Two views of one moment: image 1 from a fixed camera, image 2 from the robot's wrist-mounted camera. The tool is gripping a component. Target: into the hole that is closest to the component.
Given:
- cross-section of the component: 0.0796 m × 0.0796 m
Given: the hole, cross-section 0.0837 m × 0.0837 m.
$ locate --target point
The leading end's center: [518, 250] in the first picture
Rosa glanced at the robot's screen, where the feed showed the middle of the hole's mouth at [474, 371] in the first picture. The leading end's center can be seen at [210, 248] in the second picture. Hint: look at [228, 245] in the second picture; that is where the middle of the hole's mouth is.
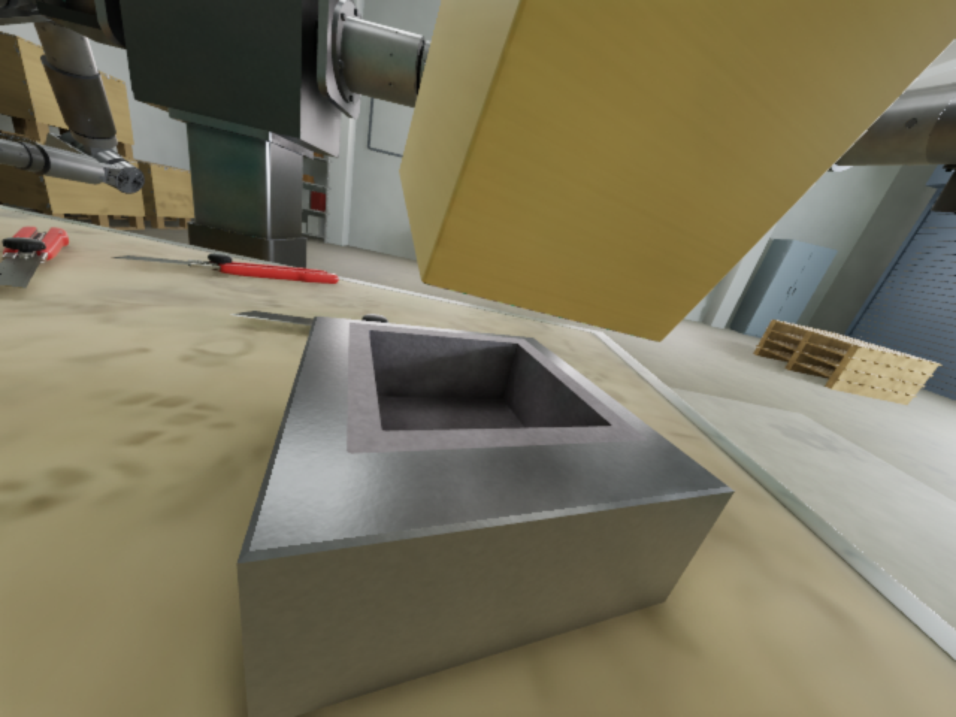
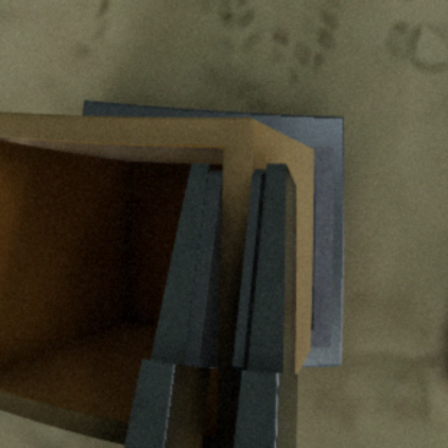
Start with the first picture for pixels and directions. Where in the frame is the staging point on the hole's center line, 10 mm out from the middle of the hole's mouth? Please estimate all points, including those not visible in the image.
[478, 350]
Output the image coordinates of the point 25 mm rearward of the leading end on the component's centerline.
[556, 177]
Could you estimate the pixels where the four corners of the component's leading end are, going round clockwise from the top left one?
[398, 172], [561, 235], [660, 343], [420, 284]
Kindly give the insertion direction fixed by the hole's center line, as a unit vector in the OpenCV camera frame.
[-0.21, 0.91, 0.36]
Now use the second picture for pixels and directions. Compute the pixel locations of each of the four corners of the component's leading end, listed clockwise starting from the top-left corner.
[122, 145], [314, 148], [310, 352], [116, 331]
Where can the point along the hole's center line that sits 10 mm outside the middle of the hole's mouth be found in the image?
[230, 245]
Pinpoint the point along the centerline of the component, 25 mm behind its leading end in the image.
[188, 254]
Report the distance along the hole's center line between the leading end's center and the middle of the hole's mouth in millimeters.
52.6 mm
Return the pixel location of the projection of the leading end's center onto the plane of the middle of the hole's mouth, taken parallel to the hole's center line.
[206, 247]
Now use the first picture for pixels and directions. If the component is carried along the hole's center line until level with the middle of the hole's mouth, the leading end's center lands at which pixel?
[485, 383]
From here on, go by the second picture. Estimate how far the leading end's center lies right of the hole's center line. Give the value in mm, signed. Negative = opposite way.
-10.9
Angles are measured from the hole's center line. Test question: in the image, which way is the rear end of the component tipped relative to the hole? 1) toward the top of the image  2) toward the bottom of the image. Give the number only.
2
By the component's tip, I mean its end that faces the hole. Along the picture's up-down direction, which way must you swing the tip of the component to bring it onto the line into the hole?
Downward
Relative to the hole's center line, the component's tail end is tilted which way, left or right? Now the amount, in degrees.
20° left
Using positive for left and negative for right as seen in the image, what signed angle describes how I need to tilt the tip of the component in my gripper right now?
20°
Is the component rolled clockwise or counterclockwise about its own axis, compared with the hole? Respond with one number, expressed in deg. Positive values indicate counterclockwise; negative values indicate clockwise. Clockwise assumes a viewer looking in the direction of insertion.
0
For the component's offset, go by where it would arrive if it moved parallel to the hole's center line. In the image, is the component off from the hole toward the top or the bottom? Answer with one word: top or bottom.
bottom
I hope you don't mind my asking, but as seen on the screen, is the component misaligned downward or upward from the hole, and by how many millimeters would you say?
Downward, 1.1 mm
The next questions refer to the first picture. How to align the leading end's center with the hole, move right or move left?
Left
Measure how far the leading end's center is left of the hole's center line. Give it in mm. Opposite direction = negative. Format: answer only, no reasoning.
-5.9
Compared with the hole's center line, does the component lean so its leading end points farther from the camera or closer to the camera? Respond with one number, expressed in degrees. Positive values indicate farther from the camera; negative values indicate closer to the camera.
16
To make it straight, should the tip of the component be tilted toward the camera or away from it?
The tip should be tilted 16° toward the camera.
